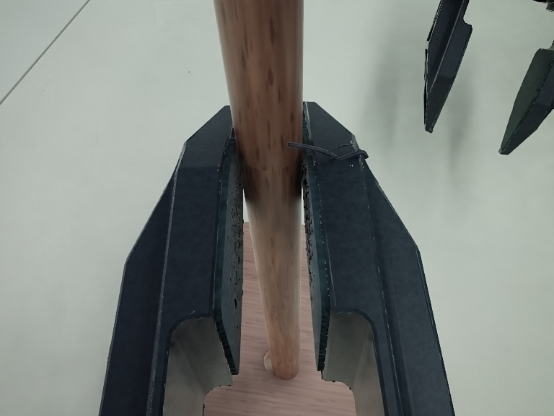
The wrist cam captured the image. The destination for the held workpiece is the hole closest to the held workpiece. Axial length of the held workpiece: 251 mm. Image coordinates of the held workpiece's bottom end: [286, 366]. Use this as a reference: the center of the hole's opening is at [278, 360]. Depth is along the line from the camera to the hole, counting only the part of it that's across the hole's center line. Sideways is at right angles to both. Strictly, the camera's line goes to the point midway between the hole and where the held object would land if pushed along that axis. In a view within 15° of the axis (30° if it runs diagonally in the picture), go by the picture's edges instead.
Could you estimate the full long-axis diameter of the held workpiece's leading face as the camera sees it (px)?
28 px

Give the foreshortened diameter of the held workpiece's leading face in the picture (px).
28 px

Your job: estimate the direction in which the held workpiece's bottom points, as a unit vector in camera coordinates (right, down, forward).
[0.03, 0.52, 0.85]

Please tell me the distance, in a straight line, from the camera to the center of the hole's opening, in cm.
23.7 cm

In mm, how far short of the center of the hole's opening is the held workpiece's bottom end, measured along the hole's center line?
3.8 mm

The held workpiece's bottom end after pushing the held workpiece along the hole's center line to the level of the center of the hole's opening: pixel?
[284, 368]

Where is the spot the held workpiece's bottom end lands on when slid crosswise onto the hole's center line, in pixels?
[279, 358]

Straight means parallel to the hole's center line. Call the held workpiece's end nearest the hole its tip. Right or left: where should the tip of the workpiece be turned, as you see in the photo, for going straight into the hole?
left

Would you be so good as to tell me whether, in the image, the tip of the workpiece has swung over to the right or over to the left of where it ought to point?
It has swung 8° over to the right.

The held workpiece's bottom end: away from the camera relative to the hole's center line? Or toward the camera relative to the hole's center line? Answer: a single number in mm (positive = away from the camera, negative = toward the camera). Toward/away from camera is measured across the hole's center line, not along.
-1.8

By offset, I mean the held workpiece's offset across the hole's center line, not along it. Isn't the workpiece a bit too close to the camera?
Yes

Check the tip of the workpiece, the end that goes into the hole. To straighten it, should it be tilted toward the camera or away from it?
Toward the camera

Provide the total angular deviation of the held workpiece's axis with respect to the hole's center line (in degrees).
9°
